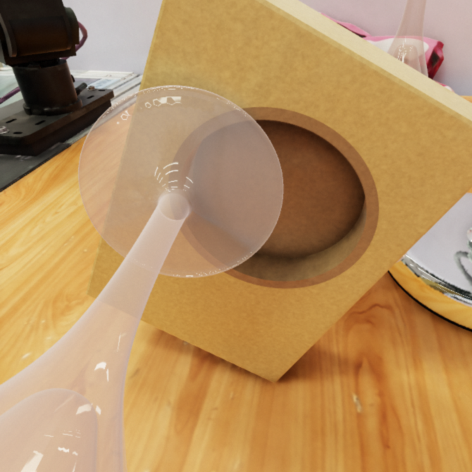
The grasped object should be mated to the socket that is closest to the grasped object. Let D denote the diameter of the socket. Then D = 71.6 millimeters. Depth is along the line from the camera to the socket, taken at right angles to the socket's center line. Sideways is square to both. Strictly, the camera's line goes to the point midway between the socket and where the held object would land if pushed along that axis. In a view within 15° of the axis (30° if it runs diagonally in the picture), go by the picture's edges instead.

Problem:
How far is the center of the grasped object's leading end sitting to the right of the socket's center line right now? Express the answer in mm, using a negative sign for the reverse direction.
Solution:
-31
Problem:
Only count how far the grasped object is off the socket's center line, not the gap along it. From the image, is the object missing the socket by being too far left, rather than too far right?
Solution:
Yes
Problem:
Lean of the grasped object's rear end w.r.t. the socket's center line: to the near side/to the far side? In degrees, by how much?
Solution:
near side, 16°
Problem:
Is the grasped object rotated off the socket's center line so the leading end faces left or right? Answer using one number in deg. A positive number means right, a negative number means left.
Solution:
-6
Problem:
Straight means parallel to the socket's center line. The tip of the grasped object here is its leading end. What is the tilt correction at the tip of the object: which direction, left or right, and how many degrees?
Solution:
Right, 6°
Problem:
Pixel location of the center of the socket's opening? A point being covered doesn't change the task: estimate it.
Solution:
(268, 211)
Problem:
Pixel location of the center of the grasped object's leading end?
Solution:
(183, 189)
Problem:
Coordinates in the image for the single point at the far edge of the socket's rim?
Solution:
(232, 268)
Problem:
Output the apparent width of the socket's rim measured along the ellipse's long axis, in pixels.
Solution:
191 px
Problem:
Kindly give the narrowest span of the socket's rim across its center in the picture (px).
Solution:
157 px
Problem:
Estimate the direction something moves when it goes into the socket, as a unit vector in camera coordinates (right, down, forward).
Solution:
[0.19, -0.54, 0.82]
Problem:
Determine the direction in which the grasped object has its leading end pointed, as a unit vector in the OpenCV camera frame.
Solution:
[-0.03, -0.38, 0.92]
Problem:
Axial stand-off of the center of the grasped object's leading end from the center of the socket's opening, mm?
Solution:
10 mm
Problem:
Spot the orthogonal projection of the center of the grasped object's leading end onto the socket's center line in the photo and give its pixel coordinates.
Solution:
(263, 226)
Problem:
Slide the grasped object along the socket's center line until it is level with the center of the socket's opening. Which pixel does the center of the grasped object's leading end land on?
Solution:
(193, 176)
